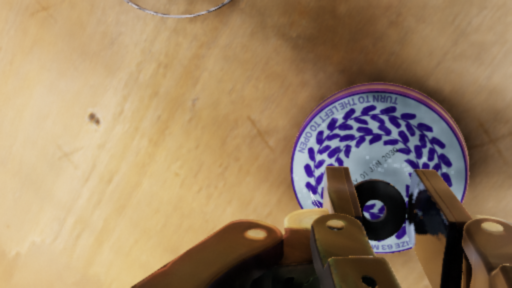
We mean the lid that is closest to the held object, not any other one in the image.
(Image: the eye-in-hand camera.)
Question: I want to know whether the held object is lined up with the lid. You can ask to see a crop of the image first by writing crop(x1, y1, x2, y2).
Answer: crop(232, 8, 512, 288)
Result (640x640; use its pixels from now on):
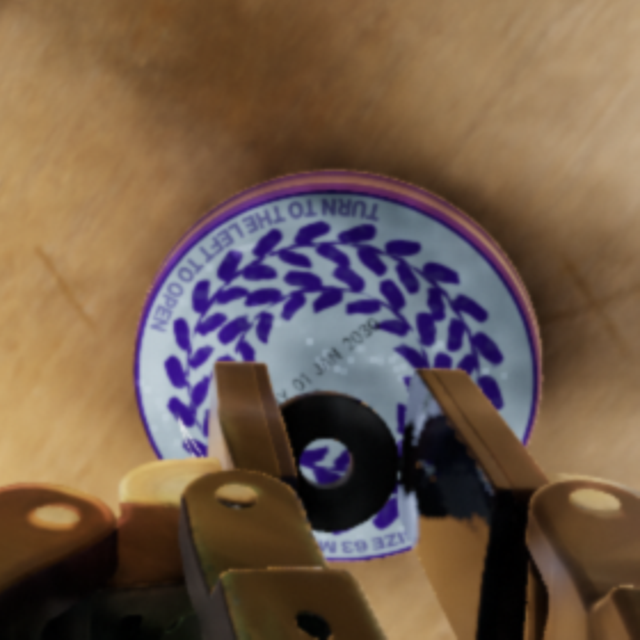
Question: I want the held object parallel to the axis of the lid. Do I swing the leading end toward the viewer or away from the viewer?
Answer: toward
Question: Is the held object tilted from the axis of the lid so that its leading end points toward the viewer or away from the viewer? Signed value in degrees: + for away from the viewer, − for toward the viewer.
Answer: +7.4
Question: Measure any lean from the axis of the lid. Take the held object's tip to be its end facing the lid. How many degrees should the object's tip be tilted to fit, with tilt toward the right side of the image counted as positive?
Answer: 11.1°
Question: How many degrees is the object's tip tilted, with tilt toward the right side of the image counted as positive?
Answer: -11.1°
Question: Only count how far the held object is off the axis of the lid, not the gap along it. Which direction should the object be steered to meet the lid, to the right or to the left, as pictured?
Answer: It should be steered to the left.
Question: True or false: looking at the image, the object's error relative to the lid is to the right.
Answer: True
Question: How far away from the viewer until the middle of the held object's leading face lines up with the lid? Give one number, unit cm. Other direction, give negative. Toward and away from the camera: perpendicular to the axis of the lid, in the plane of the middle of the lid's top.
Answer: 0.0
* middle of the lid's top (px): (327, 378)
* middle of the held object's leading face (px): (323, 459)
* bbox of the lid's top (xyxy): [174, 227, 490, 520]
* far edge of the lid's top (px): (311, 519)
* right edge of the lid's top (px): (489, 397)
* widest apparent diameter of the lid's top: 318 px
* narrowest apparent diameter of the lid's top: 291 px
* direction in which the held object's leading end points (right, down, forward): [0.05, -0.17, 0.98]
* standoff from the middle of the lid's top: 3.4 cm
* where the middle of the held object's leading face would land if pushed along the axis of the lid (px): (332, 377)
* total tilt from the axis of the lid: 13.3°
